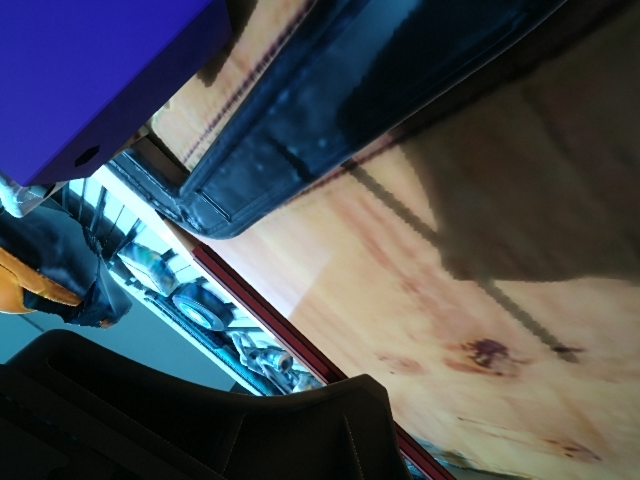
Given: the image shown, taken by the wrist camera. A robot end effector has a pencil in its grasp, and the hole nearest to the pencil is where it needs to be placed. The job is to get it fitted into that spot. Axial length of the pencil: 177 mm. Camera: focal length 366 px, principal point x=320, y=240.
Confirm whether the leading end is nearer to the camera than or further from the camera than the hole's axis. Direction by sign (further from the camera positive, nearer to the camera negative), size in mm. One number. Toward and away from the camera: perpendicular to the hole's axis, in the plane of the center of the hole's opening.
-3.2

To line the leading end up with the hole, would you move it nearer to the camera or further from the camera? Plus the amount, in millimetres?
Further, 3.2 mm

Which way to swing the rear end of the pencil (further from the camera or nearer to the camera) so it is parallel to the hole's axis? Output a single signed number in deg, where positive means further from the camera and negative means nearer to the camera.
12

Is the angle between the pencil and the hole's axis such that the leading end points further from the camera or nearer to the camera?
Further
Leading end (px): x=155, y=209
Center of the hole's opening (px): x=87, y=156
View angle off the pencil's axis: 74 degrees
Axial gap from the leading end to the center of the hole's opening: 27.9 mm
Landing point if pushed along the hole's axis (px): x=89, y=150
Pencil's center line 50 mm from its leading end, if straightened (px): x=254, y=299
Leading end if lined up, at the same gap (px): x=151, y=213
